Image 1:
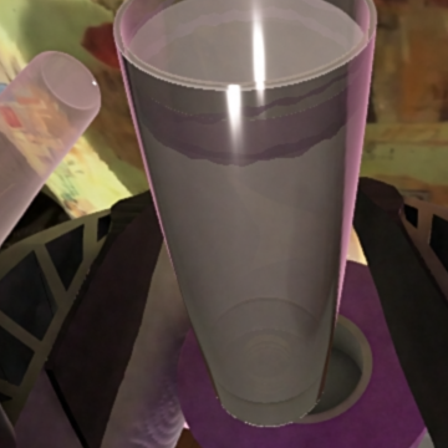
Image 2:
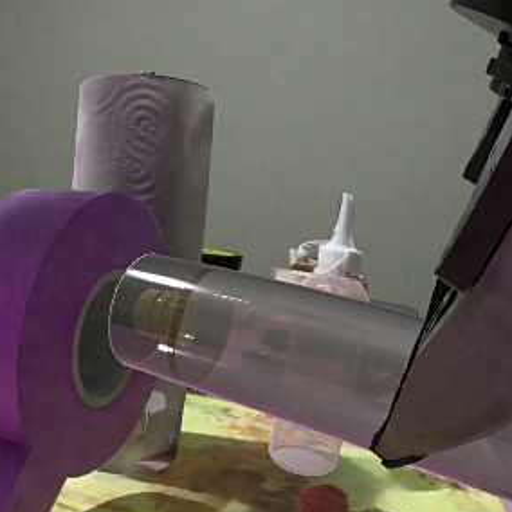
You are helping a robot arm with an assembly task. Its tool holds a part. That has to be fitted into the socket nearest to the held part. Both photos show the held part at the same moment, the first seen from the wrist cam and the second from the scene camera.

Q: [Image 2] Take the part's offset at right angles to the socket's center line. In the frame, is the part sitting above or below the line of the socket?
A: Above

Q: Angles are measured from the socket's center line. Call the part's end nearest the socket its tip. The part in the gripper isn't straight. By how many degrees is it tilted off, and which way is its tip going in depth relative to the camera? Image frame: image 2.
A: 7°, tip away from the camera

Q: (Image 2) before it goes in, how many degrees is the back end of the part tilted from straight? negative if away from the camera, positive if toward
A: +7°

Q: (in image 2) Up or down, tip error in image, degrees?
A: Up 4°

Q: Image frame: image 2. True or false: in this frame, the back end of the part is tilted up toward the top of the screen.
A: False

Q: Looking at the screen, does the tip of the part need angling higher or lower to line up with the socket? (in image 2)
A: Lower

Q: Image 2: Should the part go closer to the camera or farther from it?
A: Closer

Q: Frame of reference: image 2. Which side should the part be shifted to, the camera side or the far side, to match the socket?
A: The camera side, 8.7 mm.

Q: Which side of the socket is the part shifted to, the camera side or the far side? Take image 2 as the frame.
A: The far side, 8.7 mm.
